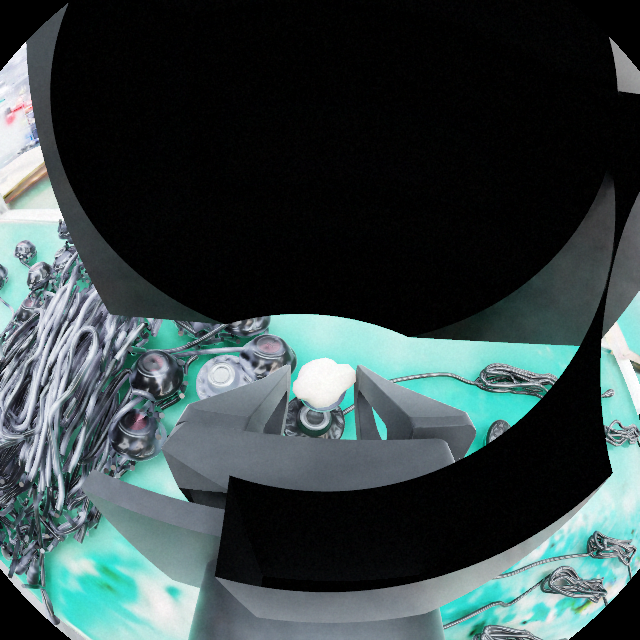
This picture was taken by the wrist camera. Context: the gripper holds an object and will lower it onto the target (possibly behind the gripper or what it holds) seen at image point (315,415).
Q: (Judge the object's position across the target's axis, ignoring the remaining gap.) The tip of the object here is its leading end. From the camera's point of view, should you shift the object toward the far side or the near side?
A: The near side
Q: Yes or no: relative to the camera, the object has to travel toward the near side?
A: Yes
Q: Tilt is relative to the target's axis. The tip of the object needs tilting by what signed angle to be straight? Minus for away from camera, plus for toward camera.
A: +14°
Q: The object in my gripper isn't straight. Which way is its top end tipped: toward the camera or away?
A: Toward the camera.
